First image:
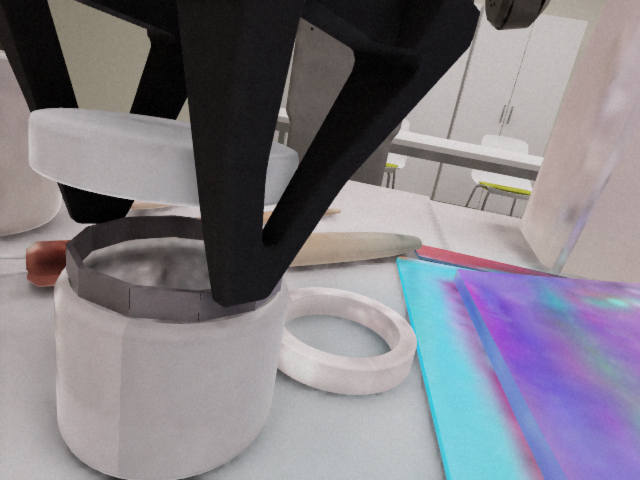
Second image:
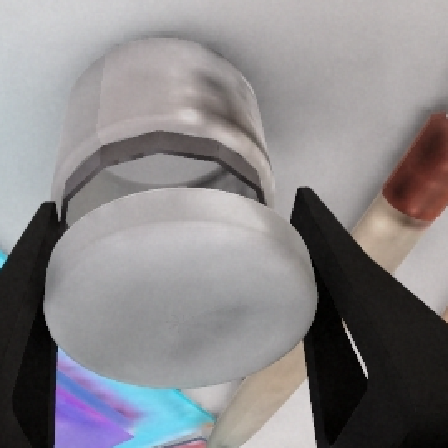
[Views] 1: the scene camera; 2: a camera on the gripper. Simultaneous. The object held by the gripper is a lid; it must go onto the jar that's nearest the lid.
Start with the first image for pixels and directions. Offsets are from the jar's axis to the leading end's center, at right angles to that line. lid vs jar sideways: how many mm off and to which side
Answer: 4 mm, left
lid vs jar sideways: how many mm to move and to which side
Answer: 4 mm, right
